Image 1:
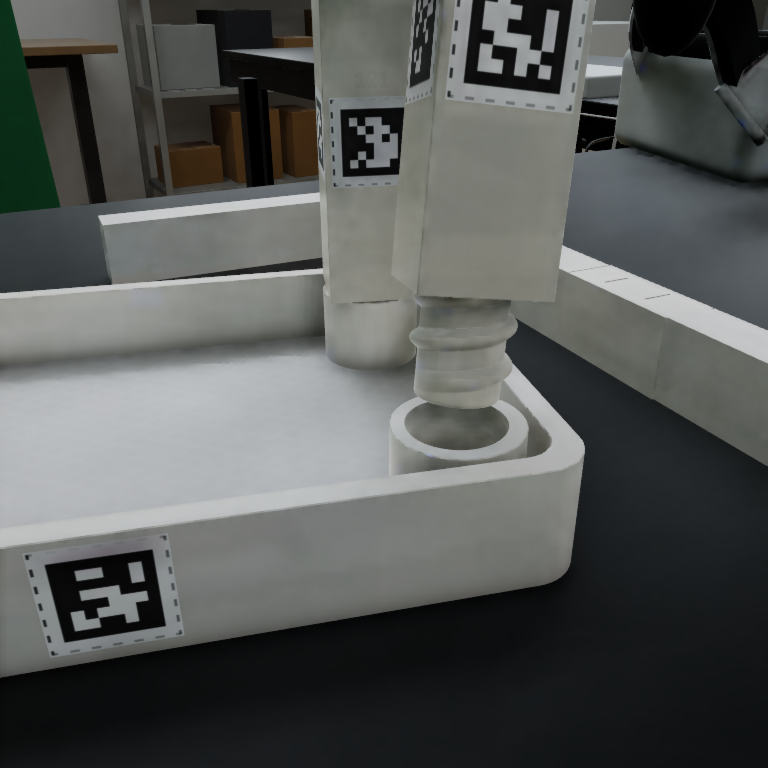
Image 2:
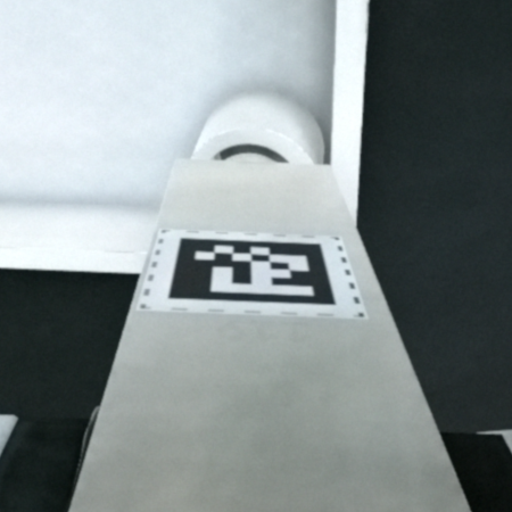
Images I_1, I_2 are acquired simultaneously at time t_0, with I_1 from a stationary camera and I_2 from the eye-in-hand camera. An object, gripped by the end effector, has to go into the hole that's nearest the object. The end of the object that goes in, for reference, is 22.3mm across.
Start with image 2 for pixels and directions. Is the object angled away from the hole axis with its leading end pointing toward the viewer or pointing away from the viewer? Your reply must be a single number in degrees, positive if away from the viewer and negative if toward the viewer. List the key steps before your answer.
Leading end at (248, 194)
50 mm back along its center line: (251, 284)
If it were straight, that would be at (216, 326)
The difference has a component of 44.6 px toward the viewer
At about 4.67 px/mm, that's 44.6 / 4.67 = 9.6 mm
Its tail end leans asin(9.6 / 50) = 11° that way, so its leading end points away from the viewer
Final answer: 11
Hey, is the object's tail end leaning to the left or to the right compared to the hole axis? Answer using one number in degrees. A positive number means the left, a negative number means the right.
-5
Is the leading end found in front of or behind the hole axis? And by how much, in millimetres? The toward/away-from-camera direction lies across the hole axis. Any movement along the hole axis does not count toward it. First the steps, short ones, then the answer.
Image 2: leading end at (248, 194), hole at (250, 191)
Image 1: leading end at (455, 397), hole at (456, 422)
Let g be the gap along the axis, d the offset away from image 2's camera, and s the offset to the right in image 2
s ≈ -0.2 mm
In image 2 it looks 0.9 mm out along the axis: 0.47 g + 0.88 d = 0.9
In image 1 it looks 5.9 mm out along the axis: 0.87 g - 0.49 d + 0.05 s = 5.9
Solving: g = 5.7 mm, d = -2.0 mm
Final answer: in front, 2.0 mm
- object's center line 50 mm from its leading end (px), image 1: (479, 177)
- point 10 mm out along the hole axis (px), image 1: (457, 384)
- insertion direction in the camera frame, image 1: [0.01, 0.90, 0.45]
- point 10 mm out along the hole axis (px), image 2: (245, 211)
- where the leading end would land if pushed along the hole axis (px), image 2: (251, 183)
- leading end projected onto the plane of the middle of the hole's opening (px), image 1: (455, 418)
